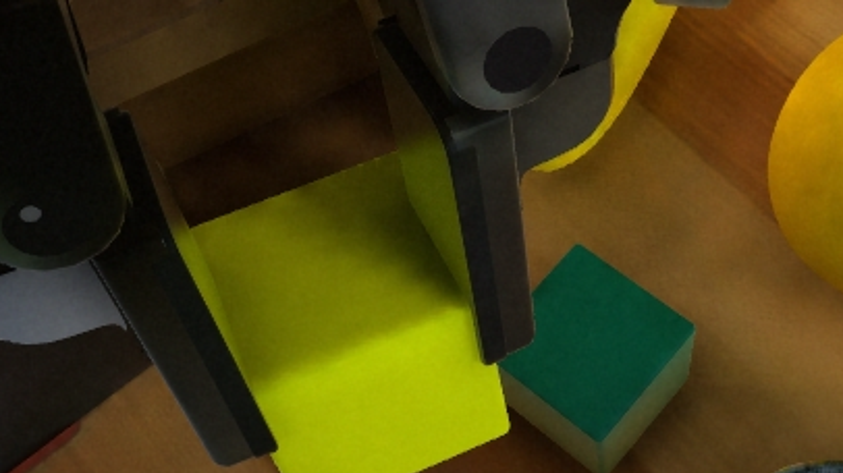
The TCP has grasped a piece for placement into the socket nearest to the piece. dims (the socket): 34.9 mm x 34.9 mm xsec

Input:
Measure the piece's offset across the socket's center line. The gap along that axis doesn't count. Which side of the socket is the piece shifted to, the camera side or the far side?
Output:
The far side, 19.3 mm.
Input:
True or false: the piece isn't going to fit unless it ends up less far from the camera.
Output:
True
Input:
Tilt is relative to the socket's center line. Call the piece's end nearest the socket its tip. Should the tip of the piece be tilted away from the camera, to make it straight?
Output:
No
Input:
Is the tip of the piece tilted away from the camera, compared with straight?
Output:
Yes
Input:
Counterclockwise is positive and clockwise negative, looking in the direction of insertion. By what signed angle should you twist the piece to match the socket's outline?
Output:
+5°
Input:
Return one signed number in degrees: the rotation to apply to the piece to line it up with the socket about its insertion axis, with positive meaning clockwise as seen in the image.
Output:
-5
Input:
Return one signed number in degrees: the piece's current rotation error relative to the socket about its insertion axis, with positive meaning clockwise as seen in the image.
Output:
5
